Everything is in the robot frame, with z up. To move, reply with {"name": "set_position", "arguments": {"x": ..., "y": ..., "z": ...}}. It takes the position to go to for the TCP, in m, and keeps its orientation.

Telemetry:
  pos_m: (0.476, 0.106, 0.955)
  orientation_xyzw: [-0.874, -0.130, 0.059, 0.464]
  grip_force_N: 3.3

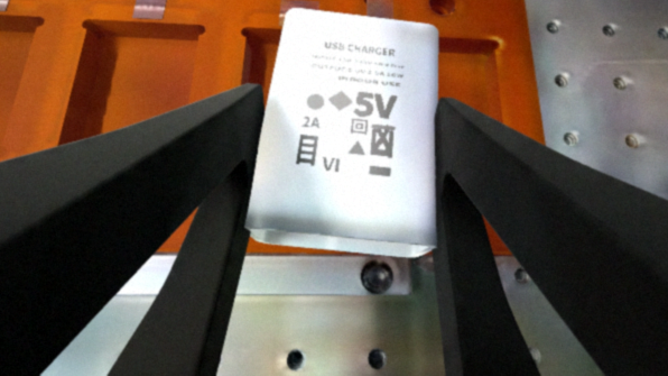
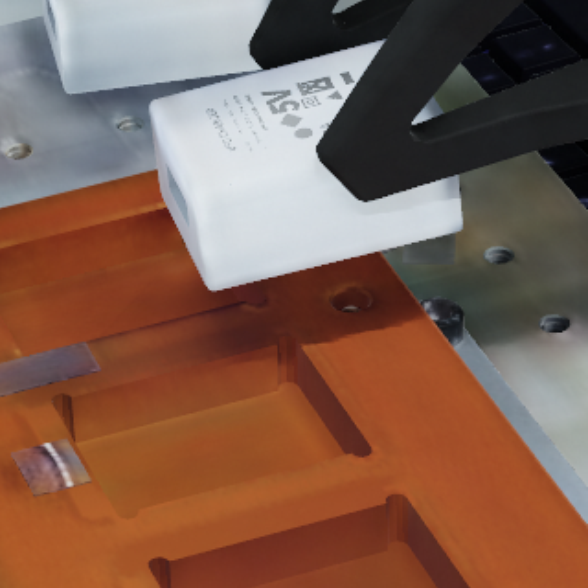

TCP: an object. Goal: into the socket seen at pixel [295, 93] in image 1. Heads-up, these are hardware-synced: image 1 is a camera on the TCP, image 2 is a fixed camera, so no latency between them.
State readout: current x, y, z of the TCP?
(0.476, 0.106, 0.955)
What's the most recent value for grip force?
3.3 N
